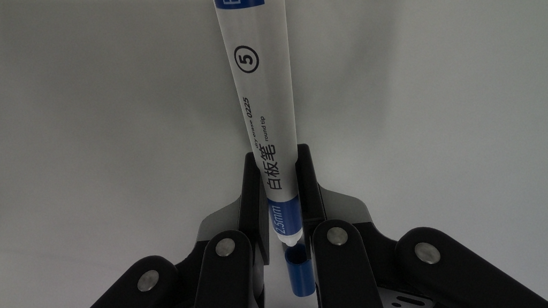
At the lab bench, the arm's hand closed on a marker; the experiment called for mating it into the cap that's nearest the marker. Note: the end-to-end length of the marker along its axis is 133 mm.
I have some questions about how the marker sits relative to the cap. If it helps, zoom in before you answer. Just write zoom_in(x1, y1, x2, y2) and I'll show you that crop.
zoom_in(230, 198, 340, 308)
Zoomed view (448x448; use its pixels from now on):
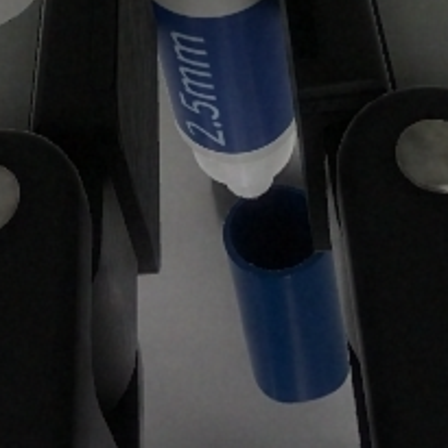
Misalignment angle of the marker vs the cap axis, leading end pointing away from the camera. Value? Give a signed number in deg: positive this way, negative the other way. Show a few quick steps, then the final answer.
If it were straight, the marker would be seen about 39° from end-on
It's seen about 25° from end-on
Its tail end leans 39 - 25 = 14° nearer to the camera, so its leading end points further from the camera
So: 14
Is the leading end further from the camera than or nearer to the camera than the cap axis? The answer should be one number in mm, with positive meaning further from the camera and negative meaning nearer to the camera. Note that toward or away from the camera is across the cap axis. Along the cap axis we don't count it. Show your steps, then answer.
Leading end at (252, 193), cap at (276, 228)
Gap along the axis ≈ 12.9 mm
Pushed straight in, it lands at (263, 252)
Its miss has a component of 21.4 px nearer to the camera
Scale that way ≈ 5.89 px/mm
Offset = 21.4 / 5.89 = 3.6 mm
So: -3.6
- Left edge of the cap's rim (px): (230, 236)
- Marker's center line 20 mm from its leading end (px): (239, 121)
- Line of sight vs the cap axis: 37°
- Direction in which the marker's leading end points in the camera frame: [0.13, 0.71, 0.69]
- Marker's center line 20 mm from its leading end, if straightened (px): (232, 90)
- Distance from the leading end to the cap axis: 4.4 mm
